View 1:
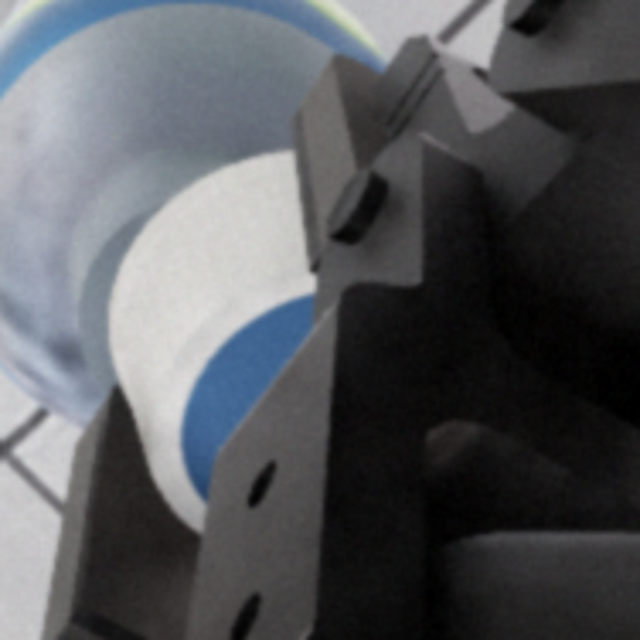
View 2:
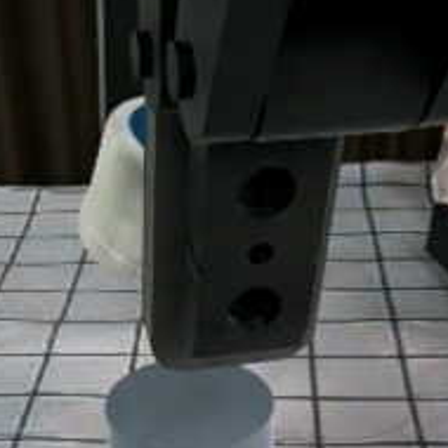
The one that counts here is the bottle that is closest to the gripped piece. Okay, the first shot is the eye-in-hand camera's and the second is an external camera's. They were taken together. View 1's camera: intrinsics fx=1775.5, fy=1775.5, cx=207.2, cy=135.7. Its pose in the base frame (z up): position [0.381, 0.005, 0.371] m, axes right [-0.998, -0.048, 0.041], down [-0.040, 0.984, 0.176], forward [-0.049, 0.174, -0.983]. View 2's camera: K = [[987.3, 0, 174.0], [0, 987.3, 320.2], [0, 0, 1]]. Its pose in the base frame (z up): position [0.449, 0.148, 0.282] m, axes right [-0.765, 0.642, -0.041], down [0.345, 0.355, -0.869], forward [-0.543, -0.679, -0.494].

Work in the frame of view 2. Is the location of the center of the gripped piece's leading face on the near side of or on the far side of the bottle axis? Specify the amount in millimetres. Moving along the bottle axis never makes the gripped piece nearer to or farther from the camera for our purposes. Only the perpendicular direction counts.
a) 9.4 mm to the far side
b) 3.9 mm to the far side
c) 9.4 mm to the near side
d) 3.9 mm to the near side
a

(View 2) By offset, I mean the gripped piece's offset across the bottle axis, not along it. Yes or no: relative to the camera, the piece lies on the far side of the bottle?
Yes

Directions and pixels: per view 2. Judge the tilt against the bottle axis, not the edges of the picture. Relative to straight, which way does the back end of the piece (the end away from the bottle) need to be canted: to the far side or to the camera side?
Far side

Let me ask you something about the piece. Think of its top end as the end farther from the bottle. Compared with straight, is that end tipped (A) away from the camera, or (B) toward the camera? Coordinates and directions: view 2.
B

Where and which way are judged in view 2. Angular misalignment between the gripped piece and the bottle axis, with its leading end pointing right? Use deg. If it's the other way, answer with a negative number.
-18

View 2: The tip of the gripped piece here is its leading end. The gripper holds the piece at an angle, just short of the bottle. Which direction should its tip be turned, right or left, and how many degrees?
Right, 18 degrees

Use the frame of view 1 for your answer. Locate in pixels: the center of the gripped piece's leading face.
[283, 306]

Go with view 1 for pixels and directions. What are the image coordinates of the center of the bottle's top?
[202, 318]

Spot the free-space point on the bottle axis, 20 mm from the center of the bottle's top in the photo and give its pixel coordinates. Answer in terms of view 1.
[211, 381]

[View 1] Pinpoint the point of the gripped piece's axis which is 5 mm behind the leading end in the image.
[296, 337]

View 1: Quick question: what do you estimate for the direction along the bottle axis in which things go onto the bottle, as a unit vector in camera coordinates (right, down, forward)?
[-0.04, -0.18, 0.98]

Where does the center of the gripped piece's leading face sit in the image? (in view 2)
[182, 246]

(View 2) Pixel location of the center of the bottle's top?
[189, 401]

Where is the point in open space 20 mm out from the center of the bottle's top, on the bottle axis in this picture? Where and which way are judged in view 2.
[184, 281]

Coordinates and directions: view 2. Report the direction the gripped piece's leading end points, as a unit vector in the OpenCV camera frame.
[-0.27, 0.78, 0.56]

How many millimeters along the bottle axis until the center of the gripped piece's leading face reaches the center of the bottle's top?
20.9 mm

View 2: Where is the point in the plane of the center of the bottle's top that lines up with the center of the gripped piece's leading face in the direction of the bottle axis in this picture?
[187, 367]

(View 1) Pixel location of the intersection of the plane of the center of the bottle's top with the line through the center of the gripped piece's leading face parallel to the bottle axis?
[265, 250]

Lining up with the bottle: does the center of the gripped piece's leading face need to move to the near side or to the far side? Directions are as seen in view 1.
Far side

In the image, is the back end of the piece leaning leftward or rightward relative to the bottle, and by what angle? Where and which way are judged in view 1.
Rightward, 5°

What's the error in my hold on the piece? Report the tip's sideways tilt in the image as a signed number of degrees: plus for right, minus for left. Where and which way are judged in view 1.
-5°
